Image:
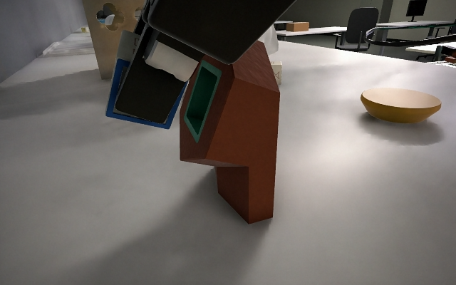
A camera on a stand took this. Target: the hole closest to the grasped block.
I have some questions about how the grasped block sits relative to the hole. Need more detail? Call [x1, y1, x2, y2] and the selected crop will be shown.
[100, 0, 280, 180]
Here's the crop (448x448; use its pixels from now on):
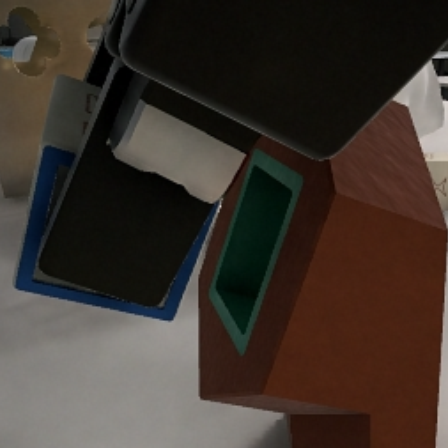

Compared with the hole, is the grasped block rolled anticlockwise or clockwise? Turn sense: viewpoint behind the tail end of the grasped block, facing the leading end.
Clockwise

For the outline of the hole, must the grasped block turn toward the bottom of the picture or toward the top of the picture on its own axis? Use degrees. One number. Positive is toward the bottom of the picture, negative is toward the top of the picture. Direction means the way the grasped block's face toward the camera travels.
-18

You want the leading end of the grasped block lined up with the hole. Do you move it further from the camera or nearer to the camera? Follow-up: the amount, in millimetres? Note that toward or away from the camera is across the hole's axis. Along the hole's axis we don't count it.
Further, 3 mm

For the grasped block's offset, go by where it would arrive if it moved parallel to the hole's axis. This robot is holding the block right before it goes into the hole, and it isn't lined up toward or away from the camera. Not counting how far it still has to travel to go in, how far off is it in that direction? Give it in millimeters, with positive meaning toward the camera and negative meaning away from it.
+3 mm

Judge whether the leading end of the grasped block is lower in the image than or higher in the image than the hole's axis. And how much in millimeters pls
Higher, 1 mm

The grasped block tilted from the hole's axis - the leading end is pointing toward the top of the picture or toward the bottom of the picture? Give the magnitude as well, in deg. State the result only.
0°

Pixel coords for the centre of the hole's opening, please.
[249, 245]

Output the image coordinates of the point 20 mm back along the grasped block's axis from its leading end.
[91, 194]

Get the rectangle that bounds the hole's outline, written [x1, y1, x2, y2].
[214, 163, 293, 337]

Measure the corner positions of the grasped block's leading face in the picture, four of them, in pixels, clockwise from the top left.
[210, 123], [226, 196], [174, 325], [168, 242]

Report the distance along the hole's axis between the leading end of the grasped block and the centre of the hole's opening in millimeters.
14 mm

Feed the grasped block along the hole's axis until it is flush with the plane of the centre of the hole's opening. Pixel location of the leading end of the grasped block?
[255, 240]
